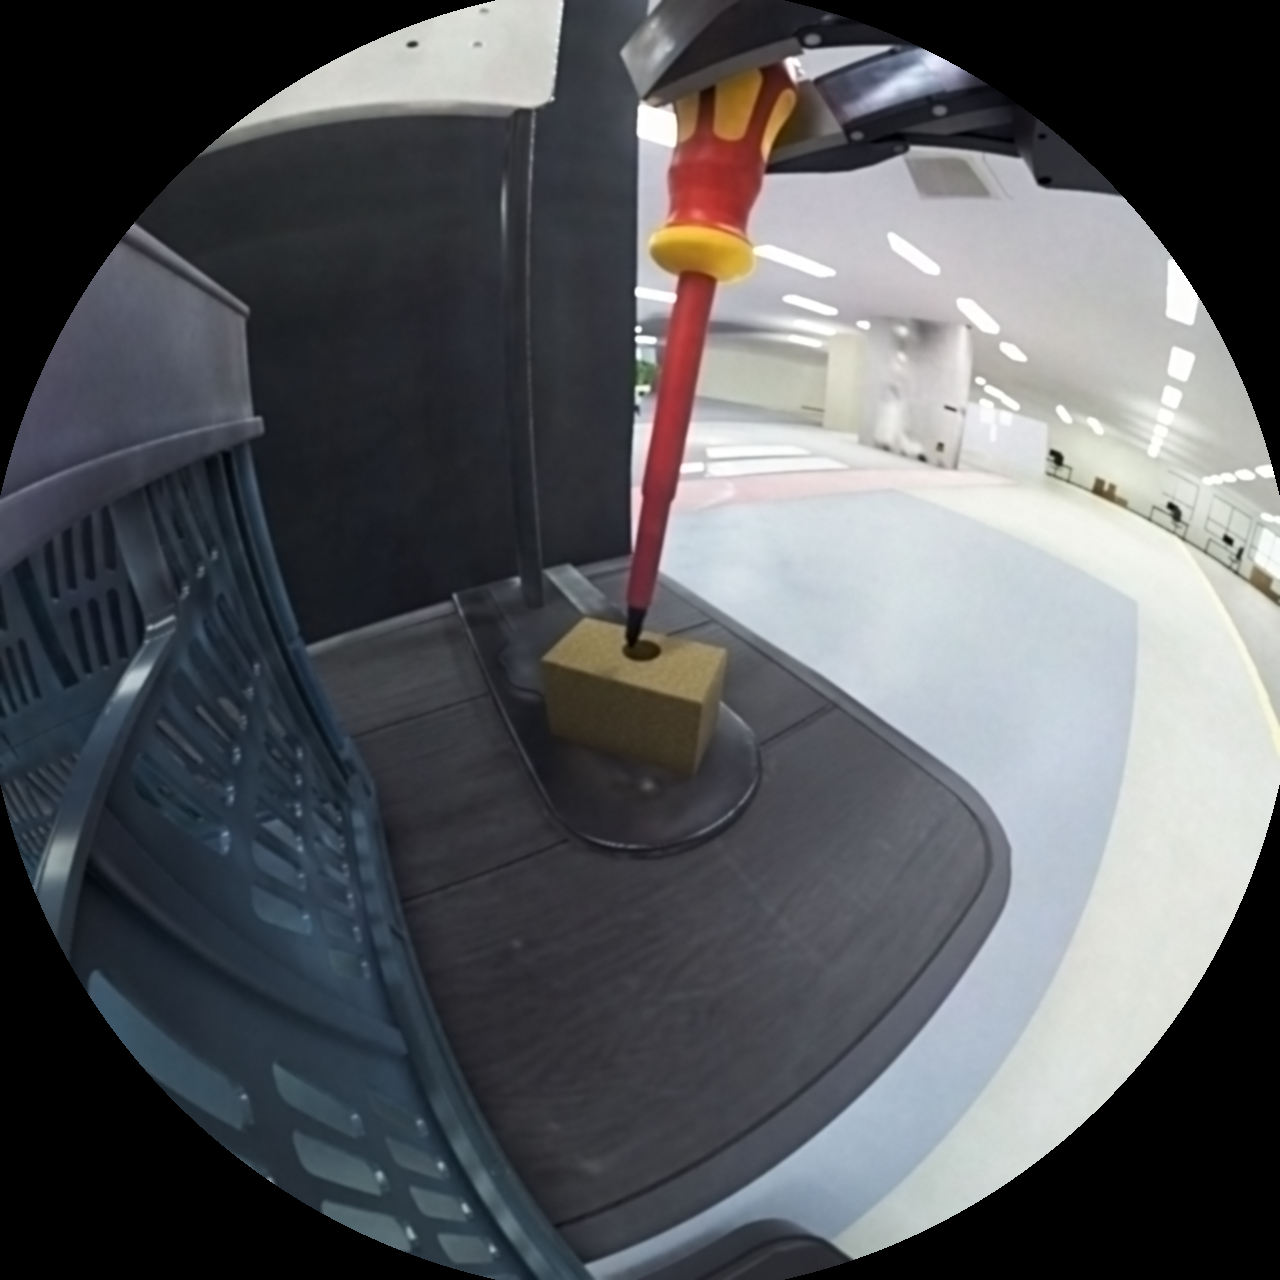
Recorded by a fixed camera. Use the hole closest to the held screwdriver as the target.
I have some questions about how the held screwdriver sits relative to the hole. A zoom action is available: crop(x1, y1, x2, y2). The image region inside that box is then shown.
crop(500, 540, 690, 730)
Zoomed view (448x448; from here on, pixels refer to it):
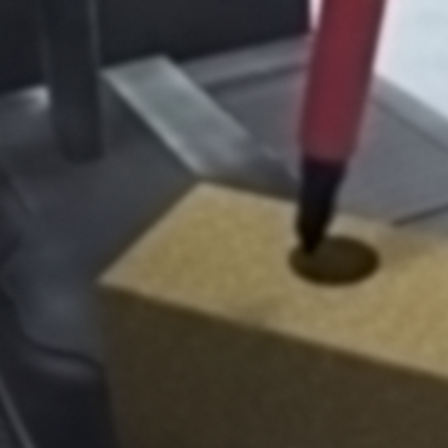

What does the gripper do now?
Tilt the held screwdriver's tail end 9 deg left, pivoting on its leading end. Shift the held screwdriver 3.3 mm right and 8.2 mm away from the camera. Then push it straight in.

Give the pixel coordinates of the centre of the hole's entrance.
(333, 260)

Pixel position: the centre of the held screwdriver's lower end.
(308, 254)

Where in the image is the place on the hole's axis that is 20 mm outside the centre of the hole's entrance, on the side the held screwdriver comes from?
(335, 127)

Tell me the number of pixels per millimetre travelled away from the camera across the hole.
4.1

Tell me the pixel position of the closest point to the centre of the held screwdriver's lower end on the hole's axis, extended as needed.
(334, 220)

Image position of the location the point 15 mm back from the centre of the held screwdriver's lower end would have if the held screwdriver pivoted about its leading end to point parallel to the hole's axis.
(308, 148)

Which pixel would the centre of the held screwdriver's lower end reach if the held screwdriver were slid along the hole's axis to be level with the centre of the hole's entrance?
(309, 295)
